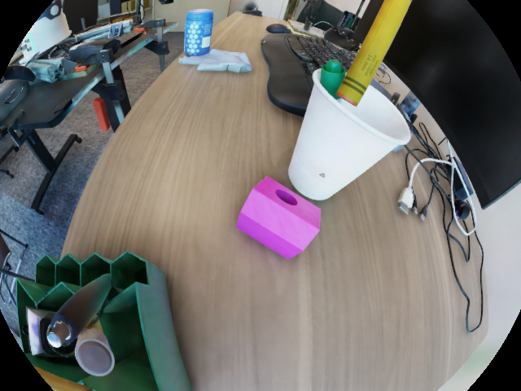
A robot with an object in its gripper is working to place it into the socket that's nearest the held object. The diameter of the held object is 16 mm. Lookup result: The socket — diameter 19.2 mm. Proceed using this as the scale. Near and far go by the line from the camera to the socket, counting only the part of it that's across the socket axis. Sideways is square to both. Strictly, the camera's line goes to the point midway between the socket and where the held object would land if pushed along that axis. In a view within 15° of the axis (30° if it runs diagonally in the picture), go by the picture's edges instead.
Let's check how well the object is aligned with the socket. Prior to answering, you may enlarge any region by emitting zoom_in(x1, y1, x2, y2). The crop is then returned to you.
zoom_in(230, 0, 500, 270)
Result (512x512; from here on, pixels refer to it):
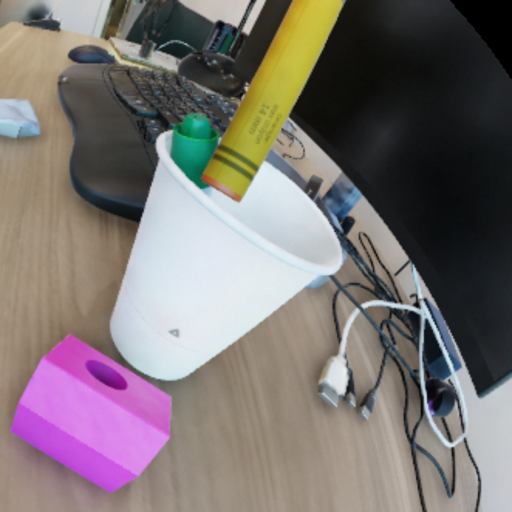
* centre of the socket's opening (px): (106, 374)
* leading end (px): (219, 191)
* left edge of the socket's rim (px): (86, 361)
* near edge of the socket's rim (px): (101, 382)
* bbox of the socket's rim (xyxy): [85, 359, 127, 390]
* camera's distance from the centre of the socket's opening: 14.6 cm
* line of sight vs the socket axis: 69 deg
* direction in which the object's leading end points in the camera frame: [-0.37, 0.72, 0.58]
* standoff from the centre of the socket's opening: 81 mm
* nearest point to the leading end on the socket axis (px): (216, 191)
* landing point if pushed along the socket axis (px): (107, 378)
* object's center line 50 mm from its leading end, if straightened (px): (277, 84)

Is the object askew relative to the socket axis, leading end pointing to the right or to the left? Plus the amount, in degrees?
0 deg

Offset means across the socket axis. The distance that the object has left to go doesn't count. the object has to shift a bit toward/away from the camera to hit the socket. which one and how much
away, 3 mm

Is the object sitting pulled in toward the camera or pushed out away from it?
Pulled in toward the camera, 3 mm.

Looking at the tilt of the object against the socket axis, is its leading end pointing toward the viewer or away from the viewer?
away

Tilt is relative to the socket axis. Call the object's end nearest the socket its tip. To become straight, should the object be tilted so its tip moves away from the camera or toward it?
It should be tilted so its tip moves toward the camera.
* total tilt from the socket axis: 11 deg
